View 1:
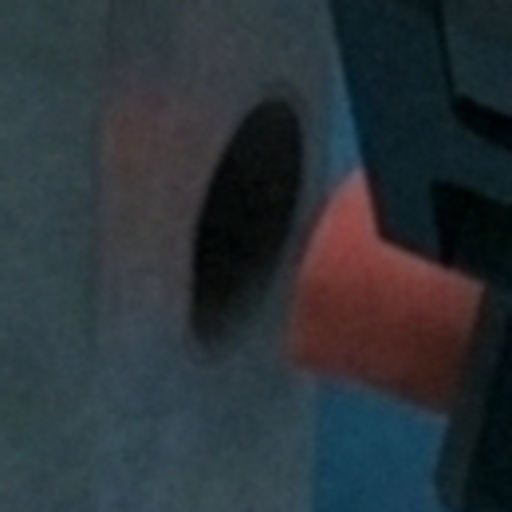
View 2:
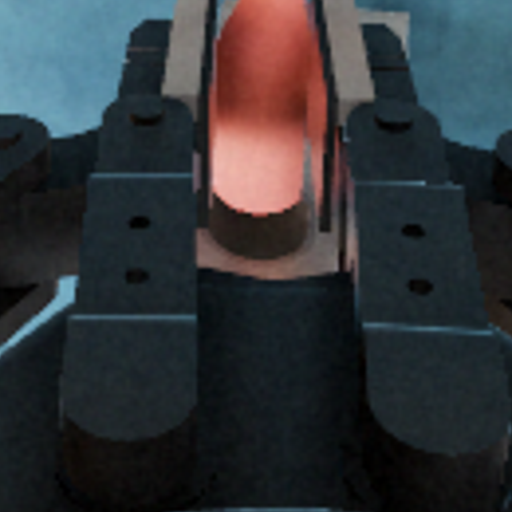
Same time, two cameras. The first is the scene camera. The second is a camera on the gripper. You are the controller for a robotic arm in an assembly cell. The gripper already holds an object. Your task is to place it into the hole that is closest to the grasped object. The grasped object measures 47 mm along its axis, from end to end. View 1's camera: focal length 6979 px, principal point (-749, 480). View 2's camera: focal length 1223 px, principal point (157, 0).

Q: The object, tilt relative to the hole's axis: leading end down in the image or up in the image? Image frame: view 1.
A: up
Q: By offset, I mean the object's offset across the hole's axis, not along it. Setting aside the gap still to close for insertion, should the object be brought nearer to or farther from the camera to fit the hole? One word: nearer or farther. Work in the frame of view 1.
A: nearer
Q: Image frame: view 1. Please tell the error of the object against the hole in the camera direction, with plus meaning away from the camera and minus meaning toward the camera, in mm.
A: +1.4 mm
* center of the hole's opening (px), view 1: (246, 220)
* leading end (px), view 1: (337, 268)
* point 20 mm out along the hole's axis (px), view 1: (508, 294)
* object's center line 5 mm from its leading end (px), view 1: (401, 291)
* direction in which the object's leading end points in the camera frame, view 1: [-0.84, -0.33, 0.43]
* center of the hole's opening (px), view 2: (257, 219)
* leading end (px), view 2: (258, 182)
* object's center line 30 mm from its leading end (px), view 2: (267, 41)
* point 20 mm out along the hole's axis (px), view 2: (260, 135)
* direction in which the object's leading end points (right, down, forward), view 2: [0.00, 0.83, 0.55]
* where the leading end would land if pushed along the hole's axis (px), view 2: (257, 210)
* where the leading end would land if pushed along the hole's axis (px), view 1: (246, 242)
